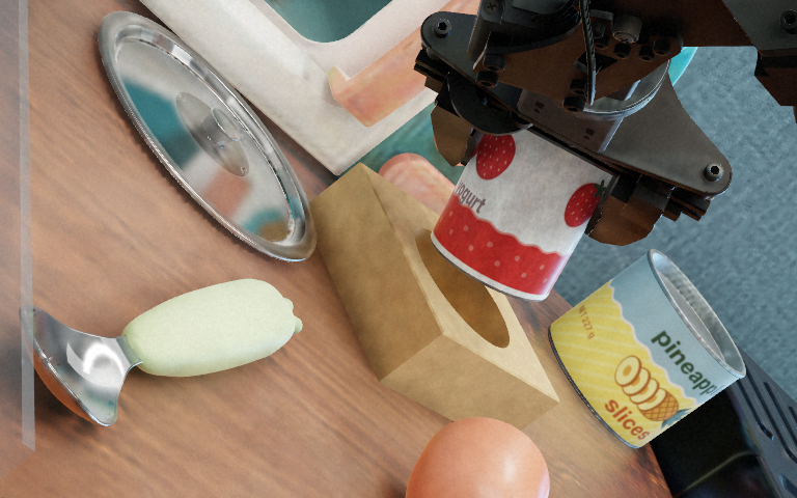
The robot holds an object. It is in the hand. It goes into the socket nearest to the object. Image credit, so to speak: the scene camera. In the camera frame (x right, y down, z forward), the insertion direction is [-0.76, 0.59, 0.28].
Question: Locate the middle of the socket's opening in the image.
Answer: (462, 287)
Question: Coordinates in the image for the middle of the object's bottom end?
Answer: (487, 267)
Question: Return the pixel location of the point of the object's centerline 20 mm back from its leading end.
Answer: (515, 216)
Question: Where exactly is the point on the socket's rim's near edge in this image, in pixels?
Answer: (446, 299)
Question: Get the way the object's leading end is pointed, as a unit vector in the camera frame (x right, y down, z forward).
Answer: [-0.45, 0.85, 0.29]
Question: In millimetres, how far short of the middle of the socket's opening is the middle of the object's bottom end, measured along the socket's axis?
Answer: 11.4 mm
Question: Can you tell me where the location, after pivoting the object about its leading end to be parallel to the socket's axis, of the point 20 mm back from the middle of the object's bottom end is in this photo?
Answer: (534, 231)
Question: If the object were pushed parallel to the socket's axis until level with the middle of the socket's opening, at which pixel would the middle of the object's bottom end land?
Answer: (461, 287)
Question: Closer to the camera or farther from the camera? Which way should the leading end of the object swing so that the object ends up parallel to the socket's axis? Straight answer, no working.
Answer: closer
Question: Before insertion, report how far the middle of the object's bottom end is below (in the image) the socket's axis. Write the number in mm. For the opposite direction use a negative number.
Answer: -0.4
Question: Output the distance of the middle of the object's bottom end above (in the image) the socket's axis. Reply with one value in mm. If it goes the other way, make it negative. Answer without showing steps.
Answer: 0.4
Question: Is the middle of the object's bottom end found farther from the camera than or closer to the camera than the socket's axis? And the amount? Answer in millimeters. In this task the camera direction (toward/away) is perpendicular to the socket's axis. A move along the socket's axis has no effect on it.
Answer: 0.9 mm closer
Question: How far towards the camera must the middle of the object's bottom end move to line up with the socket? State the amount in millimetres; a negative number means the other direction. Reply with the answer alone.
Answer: -0.9
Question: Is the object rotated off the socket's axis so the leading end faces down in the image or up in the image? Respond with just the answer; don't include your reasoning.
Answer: down
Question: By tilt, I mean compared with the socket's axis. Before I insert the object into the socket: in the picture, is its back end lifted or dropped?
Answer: Lifted
